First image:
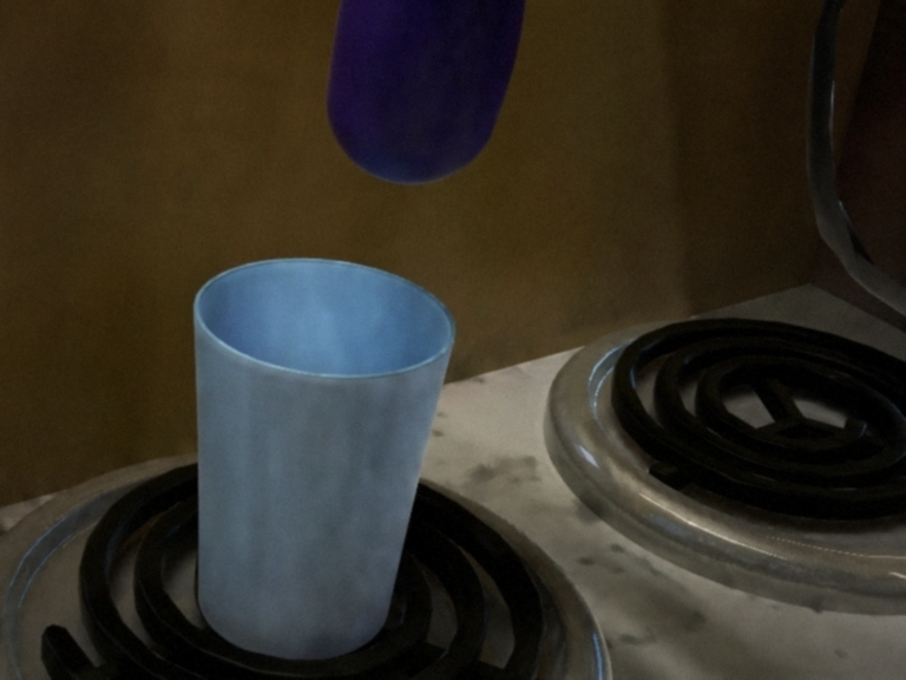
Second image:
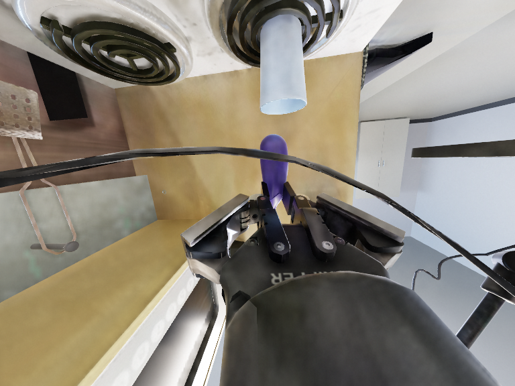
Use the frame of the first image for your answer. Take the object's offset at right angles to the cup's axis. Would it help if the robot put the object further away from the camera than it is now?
No
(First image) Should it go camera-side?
Yes.
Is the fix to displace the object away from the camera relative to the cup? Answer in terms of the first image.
No
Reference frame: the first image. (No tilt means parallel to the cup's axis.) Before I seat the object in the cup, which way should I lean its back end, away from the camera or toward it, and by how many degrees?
Away from the camera, by 3 degrees.
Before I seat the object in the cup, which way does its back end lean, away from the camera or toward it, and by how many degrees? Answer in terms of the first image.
Toward the camera, by 3 degrees.
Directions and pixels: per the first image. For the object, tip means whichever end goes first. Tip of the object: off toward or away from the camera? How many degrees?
Away, 3°
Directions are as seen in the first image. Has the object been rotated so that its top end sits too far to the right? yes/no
yes
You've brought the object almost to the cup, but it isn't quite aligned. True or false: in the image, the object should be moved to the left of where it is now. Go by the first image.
True
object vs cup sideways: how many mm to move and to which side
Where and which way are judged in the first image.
9.8 mm, left
